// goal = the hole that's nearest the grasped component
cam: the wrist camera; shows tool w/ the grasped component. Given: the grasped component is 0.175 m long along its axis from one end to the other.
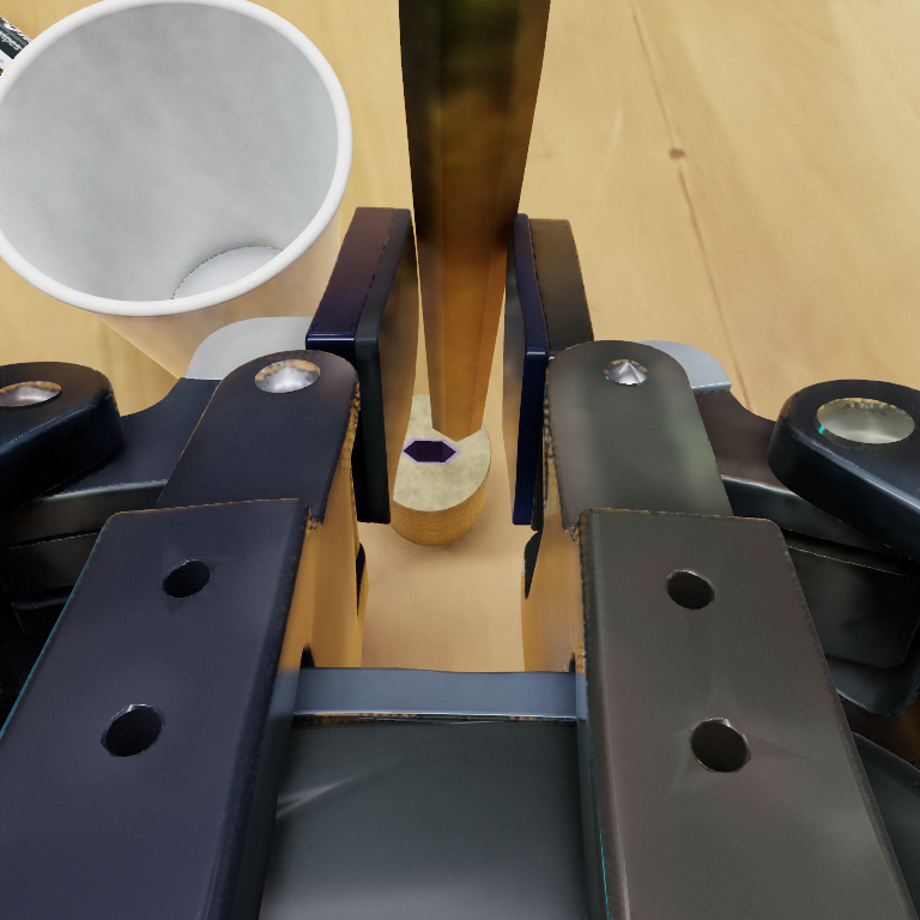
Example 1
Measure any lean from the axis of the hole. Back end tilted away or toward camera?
toward

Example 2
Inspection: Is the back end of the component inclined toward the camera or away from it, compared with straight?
The back end is inclined 6° toward the camera.

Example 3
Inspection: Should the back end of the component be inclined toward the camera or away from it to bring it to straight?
The back end should be inclined 6° away from the camera.

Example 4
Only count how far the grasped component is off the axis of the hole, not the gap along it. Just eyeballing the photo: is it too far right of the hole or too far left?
It's too far right.
